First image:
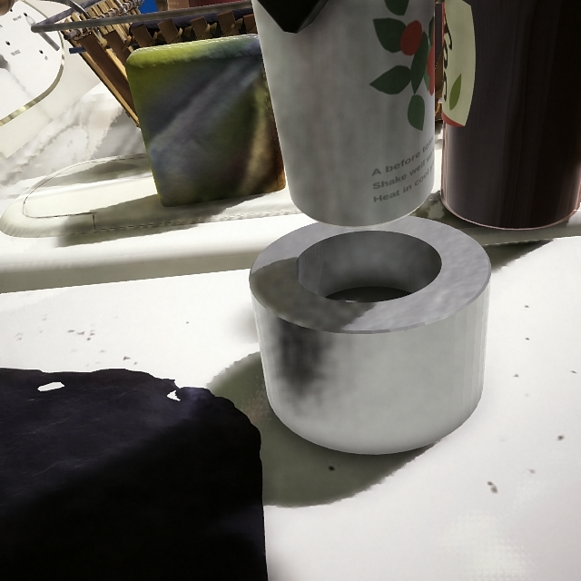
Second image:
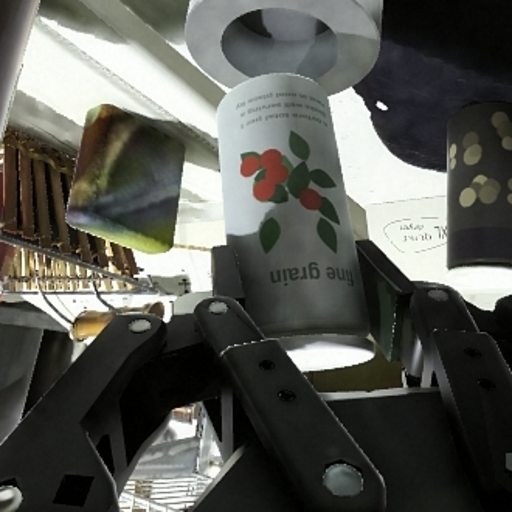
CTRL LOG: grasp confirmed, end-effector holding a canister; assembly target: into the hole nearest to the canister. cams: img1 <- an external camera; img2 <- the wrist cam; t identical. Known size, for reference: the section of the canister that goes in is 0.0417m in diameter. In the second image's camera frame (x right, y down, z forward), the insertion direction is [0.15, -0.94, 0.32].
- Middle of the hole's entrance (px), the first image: [366, 263]
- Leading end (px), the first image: [361, 187]
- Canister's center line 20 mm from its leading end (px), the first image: [355, 125]
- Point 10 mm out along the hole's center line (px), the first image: [365, 234]
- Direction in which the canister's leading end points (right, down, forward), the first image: [0.15, 0.71, 0.68]
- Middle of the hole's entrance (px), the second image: [279, 50]
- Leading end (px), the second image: [271, 107]
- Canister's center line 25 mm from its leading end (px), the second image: [278, 166]
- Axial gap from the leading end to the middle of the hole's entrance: 25 mm
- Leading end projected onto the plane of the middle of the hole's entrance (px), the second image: [279, 50]
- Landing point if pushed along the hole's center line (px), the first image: [365, 263]
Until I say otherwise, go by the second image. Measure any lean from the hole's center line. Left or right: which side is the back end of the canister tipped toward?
Right
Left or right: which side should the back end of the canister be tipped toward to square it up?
Left
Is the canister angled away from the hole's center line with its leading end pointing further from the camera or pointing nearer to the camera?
Further
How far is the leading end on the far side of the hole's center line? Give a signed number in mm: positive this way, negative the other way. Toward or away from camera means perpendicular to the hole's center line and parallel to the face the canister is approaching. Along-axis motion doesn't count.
0
